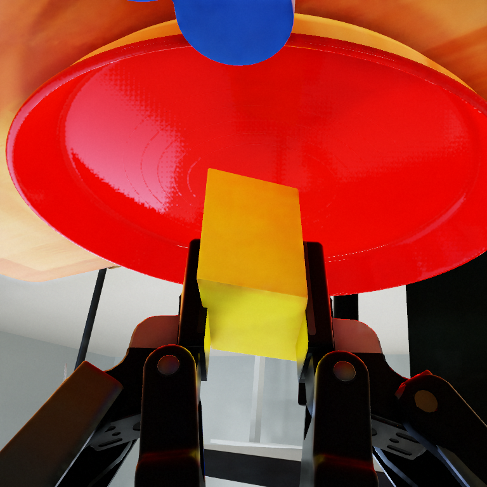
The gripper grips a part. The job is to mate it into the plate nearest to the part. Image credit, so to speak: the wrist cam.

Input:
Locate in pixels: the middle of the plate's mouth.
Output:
(258, 229)
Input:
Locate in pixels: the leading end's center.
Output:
(255, 220)
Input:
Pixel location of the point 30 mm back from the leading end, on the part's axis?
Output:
(254, 297)
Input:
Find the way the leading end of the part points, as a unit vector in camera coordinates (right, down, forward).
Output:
[0.02, -0.78, 0.63]
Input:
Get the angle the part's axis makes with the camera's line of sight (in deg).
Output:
48°
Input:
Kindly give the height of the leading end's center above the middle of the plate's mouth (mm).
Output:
8.8 mm
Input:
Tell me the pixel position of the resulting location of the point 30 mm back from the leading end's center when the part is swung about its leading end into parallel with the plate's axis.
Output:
(247, 307)
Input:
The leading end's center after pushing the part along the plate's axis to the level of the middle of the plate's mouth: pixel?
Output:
(256, 197)
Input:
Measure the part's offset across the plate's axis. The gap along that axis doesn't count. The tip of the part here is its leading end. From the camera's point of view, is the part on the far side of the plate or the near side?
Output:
The near side
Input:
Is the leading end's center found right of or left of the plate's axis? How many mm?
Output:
left, 1.7 mm
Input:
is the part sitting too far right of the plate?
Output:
no
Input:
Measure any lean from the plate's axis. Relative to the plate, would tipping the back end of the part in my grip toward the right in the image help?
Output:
No
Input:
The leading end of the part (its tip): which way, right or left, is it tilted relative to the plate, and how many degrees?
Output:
Left, 4°
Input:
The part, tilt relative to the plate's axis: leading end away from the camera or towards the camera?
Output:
away
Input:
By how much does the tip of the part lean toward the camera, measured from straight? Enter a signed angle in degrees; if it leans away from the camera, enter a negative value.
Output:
-15°
